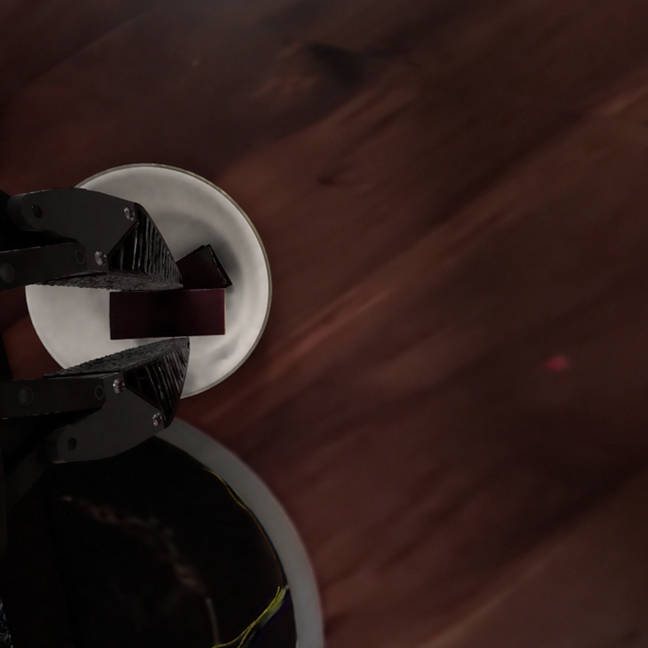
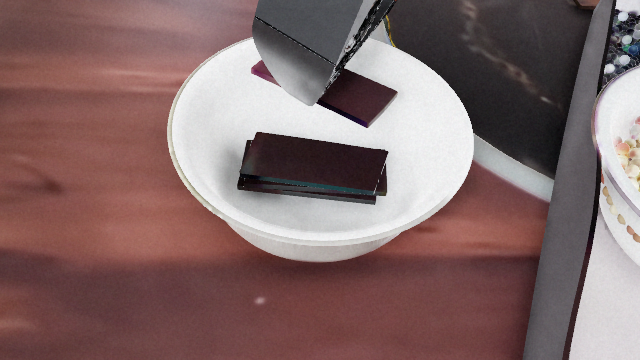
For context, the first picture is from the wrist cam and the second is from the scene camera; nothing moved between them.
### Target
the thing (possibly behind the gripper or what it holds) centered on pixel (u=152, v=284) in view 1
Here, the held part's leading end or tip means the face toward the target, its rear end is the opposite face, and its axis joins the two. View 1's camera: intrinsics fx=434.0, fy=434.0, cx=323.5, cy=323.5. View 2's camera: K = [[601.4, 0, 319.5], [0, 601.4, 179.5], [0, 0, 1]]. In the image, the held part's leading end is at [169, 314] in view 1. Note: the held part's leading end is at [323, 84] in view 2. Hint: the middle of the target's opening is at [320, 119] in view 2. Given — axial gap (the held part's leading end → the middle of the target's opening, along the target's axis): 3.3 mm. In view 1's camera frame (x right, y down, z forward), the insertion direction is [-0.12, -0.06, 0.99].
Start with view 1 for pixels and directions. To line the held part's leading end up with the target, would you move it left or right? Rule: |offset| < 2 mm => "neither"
left

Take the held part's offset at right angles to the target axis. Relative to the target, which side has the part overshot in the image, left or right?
Right

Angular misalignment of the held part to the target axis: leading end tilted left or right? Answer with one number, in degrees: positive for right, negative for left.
0

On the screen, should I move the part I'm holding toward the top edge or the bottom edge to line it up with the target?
top

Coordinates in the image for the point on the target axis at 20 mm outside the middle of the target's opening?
[139, 283]

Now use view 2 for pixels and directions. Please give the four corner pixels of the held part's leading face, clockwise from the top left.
[250, 73], [282, 44], [397, 96], [369, 129]

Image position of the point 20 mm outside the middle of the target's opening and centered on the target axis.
[324, 76]

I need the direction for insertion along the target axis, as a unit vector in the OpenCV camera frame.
[-0.06, 0.65, 0.76]

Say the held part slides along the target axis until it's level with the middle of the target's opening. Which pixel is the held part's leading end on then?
[322, 91]

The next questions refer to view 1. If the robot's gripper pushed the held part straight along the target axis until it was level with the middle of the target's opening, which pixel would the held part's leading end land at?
[170, 313]

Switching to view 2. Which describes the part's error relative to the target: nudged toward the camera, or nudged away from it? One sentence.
It's nudged away from the camera.

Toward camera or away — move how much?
15.8 mm toward the camera.
